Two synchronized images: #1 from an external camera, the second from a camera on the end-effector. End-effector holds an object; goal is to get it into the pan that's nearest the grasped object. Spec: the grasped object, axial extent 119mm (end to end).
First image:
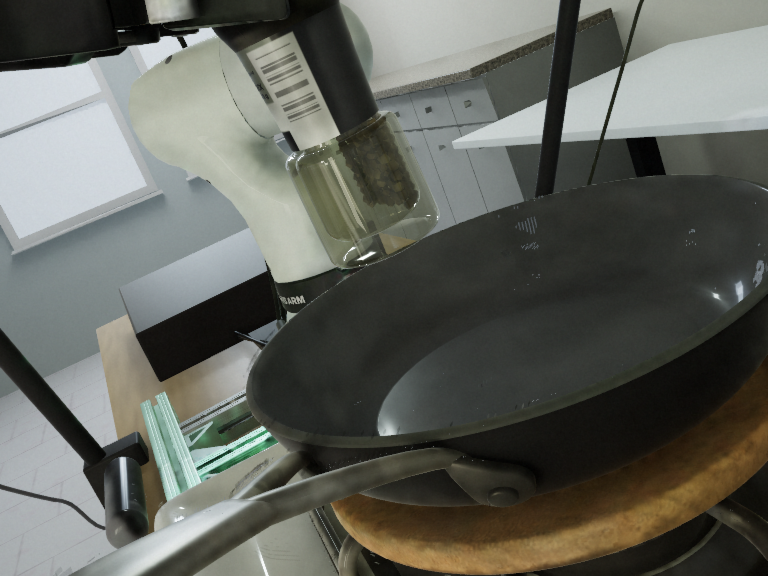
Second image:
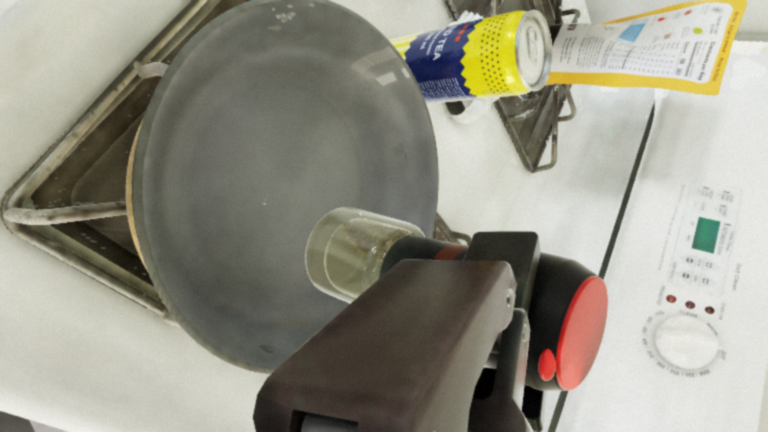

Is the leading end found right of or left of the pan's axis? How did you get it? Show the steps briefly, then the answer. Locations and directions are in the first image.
Leading end at (387, 241), pan at (498, 282)
Gap along the axis ≈ 32.5 mm
Pushed straight in, it lands at (418, 320)
Its miss has a component of 87.6 px left
Scale that way ≈ 2.68 px/mm
Offset = 87.6 / 2.68 = 32.7 mm
=> left
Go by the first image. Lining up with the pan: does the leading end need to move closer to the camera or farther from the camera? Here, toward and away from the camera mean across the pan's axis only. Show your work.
The first image: leading end at (387, 241), pan at (498, 282)
The second image: leading end at (338, 249), pan at (330, 191)
Let g be the gap along the axis, d the offset away from the first image's camera, and s the offset to the right in the first image
s ≈ -32.7 mm
In the first image it looks 26.8 mm out along the axis: 0.94 g + 0.33 d + 0.02 s = 26.8
In the second image it looks 27.5 mm across the axis (down is positive): -0.8 d - 0.6 s = 27.5
Solving: g = 32.7 mm, d = -9.8 mm
=> farther
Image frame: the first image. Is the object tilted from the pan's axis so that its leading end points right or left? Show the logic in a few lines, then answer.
Leading end at (387, 241)
50 mm back along its center line: (326, 112)
If it were straight, that would be at (334, 108)
The difference has a component of 8.8 px left
At about 2.95 px/mm, that's 8.8 / 2.95 = 3.0 mm
Its back end leans asin(3.0 / 50) = 3° that way, so its leading end points right
=> right
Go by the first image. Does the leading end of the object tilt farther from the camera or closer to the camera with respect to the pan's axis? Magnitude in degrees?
farther, 4°
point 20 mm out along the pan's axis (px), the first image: (480, 234)
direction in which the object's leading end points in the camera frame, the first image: [0.41, 0.84, 0.35]
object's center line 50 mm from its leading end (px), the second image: (416, 276)
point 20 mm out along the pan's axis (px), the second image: (354, 193)
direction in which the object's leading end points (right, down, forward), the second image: [-0.72, -0.18, 0.67]
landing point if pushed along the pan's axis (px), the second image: (297, 240)
